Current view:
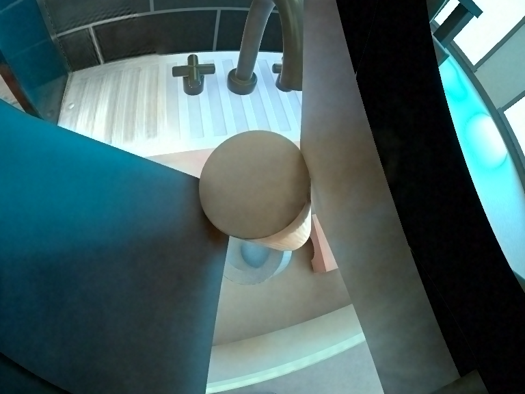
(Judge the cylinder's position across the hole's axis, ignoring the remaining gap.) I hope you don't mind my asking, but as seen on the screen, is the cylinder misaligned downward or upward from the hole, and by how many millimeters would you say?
Upward, 11.9 mm
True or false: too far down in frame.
False
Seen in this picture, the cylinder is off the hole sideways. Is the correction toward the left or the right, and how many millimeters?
Toward the left, 25.8 mm
